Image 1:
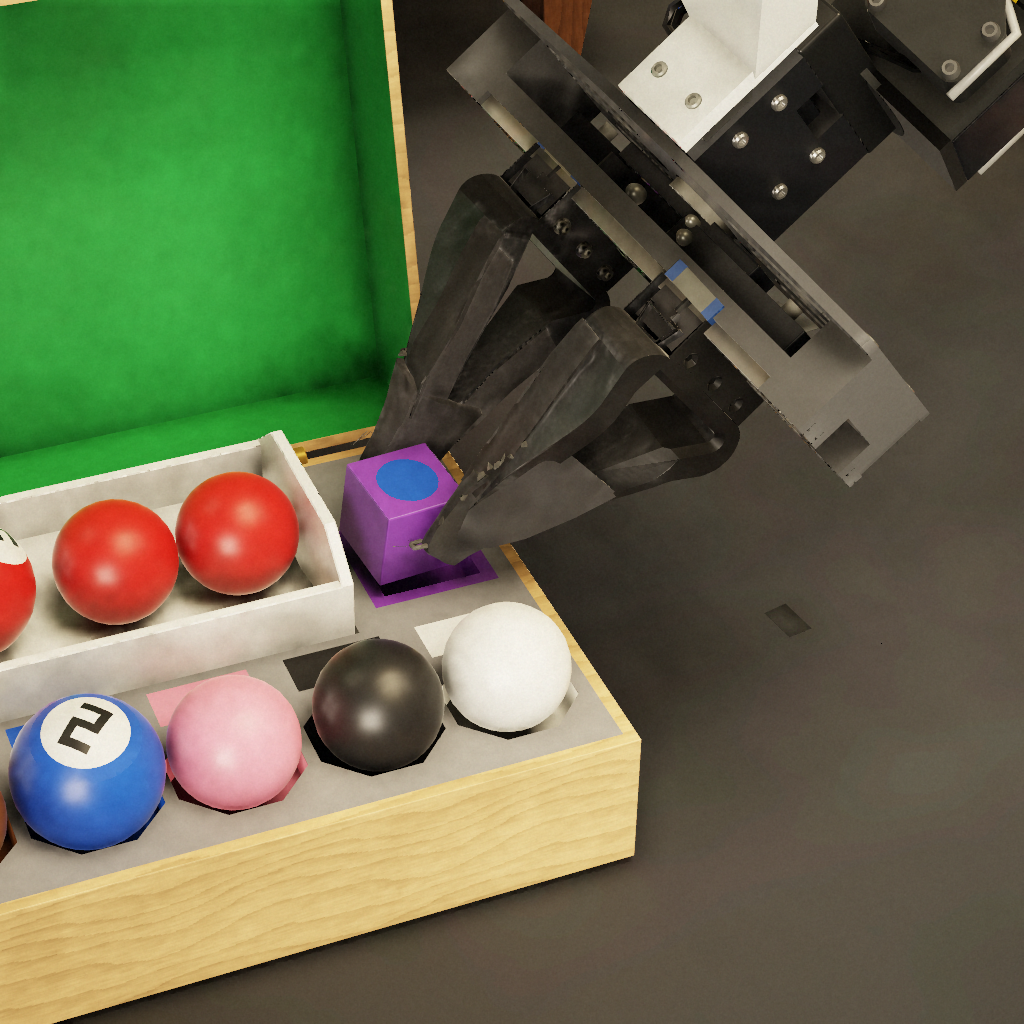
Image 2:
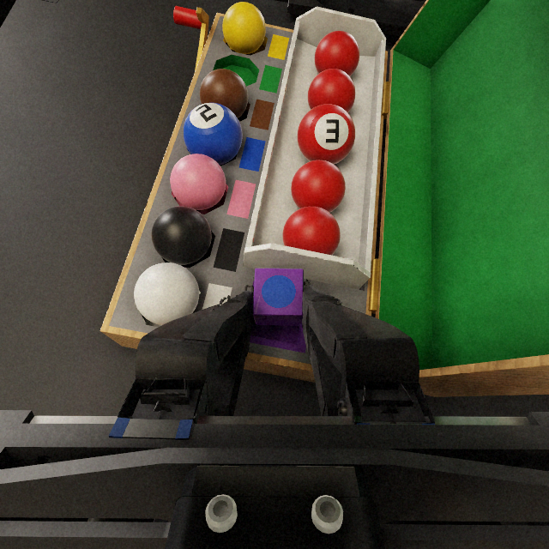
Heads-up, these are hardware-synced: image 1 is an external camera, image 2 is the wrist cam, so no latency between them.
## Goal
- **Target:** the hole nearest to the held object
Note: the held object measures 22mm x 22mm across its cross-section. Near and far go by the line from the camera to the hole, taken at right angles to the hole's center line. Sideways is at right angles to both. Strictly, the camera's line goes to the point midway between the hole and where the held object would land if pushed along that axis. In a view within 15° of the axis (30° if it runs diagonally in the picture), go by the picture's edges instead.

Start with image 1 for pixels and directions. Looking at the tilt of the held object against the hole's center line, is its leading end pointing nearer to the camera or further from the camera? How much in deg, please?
Further, 5.0 deg
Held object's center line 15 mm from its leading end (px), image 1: (404, 501)
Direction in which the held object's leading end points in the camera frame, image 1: [-0.13, 0.74, 0.66]
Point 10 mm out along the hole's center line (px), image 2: (280, 310)
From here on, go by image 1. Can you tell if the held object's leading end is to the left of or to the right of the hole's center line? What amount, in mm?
Left, 4.1 mm
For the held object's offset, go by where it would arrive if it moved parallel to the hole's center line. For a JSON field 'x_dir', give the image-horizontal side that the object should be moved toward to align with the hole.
right
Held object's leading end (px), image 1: (398, 546)
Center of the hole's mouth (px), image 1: (414, 555)
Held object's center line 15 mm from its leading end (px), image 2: (278, 295)
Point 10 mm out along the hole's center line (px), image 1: (414, 523)
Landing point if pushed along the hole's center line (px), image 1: (398, 562)
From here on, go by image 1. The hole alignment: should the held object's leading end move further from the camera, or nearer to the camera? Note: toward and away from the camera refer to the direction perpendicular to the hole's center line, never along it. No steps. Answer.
Further
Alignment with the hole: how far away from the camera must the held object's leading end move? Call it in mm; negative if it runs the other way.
2.7
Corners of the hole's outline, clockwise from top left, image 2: (258, 288), (306, 298), (299, 345), (248, 334)
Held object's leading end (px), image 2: (279, 303)
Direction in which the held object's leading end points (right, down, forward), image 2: [0.02, 0.33, 0.94]
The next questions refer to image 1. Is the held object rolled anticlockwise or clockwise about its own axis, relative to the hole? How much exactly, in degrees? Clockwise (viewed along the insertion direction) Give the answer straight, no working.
Anticlockwise, 9.0 deg
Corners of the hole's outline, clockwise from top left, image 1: (350, 536), (444, 515), (480, 574), (384, 596)
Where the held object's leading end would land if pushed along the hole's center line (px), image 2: (277, 306)
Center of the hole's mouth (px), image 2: (278, 315)
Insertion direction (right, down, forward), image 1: [-0.01, 0.80, 0.61]
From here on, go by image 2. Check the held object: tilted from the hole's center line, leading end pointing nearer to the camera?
No
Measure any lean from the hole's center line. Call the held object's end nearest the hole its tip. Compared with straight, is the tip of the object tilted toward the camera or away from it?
The tip is tilted 5.8° away from the camera.
